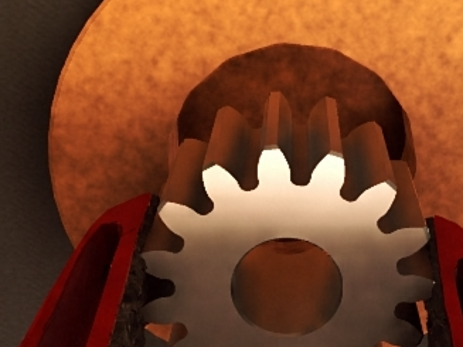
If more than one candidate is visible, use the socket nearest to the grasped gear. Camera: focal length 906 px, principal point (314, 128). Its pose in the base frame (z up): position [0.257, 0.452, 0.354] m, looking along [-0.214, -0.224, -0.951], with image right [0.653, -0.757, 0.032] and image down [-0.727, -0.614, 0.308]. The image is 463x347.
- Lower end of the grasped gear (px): (288, 212)
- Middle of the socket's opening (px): (292, 165)
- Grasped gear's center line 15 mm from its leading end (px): (287, 254)
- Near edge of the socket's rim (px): (290, 42)
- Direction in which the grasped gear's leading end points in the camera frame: [-0.02, -0.33, 0.94]
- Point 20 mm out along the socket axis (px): (293, 208)
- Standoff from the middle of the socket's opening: 14 mm
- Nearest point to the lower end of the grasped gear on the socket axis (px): (292, 193)
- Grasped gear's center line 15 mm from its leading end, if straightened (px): (289, 252)
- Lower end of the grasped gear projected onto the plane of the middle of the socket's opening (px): (288, 182)

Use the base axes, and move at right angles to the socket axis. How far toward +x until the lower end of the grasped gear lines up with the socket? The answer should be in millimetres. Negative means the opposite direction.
3

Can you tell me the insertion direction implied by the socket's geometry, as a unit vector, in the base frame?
[0.00, 0.00, -1.00]

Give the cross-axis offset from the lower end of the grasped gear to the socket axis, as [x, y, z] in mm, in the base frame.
[3.0, 1.6, 0.0]

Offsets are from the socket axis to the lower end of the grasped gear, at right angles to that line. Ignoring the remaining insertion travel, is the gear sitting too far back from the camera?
Yes.
